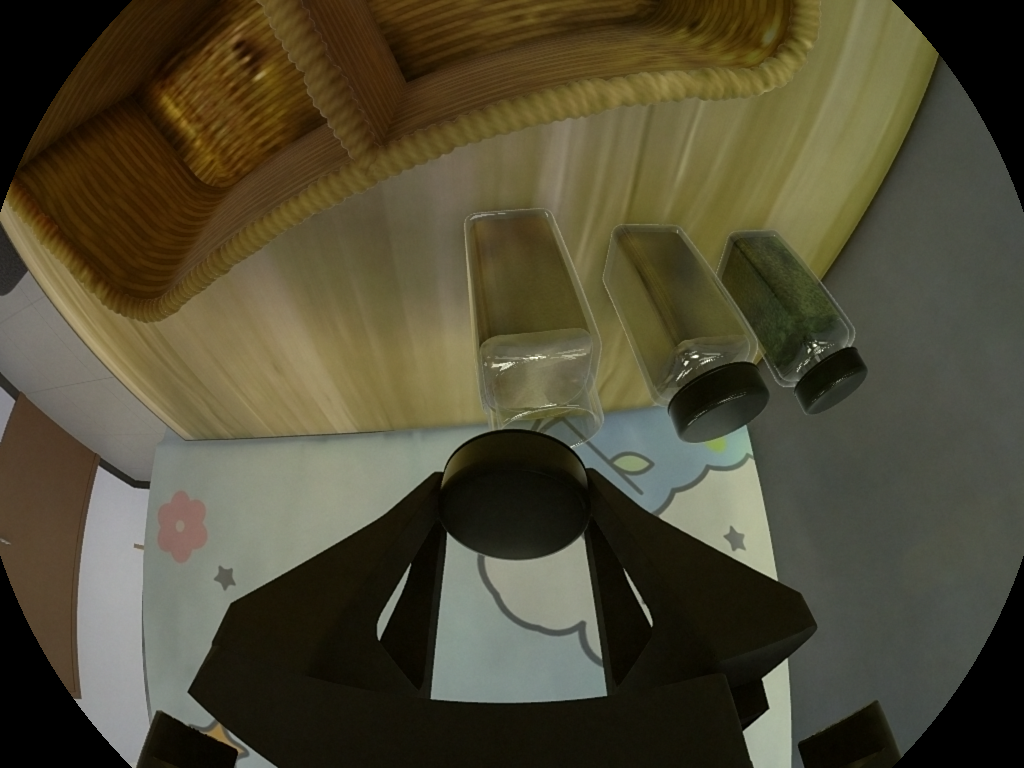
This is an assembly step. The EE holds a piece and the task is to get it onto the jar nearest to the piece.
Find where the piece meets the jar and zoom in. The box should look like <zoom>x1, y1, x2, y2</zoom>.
<zoom>310, 280, 670, 640</zoom>
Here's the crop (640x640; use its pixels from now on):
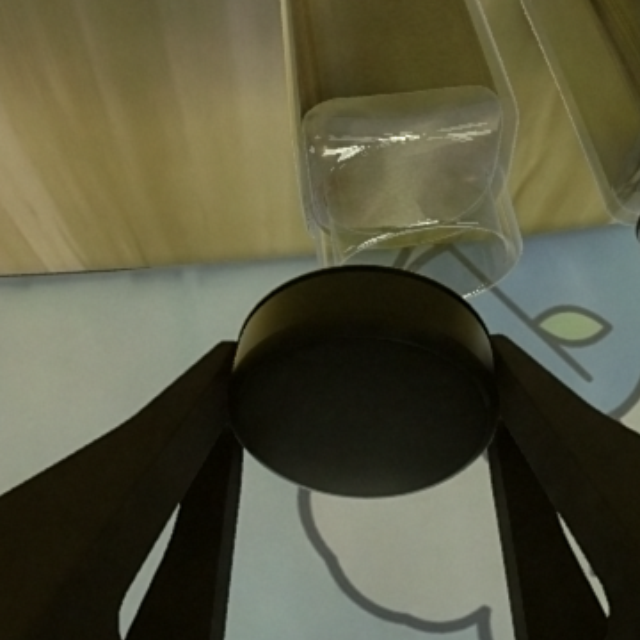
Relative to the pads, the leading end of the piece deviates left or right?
right
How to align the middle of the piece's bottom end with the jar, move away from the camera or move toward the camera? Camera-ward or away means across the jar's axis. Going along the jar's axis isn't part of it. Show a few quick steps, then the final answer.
Leading end at (365, 367), jar at (424, 274)
Gap along the axis ≈ 16.1 mm
Pushed straight on, it lands at (352, 282)
Its miss has a component of 5.4 px toward the camera
Scale that way ≈ 2.34 px/mm
Offset = 5.4 / 2.34 = 2.3 mm
So: away
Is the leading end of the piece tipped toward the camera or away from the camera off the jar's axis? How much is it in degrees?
away, 29 degrees
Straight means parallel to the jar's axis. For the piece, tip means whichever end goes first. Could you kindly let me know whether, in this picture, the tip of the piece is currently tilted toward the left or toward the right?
The tip is tilted toward the right.
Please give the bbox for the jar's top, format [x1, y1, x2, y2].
[321, 221, 524, 316]
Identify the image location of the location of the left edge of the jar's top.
(322, 292)
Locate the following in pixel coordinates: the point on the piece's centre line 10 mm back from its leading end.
(362, 411)
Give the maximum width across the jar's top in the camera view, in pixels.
207 px
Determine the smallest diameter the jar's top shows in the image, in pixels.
87 px
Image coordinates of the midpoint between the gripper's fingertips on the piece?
(363, 366)
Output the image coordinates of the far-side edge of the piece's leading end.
(376, 446)
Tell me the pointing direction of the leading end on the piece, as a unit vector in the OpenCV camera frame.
[0.04, -0.48, 0.87]
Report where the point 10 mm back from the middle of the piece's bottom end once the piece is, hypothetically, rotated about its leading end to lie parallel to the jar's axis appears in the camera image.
(373, 423)
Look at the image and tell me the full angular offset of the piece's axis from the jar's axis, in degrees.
29 degrees
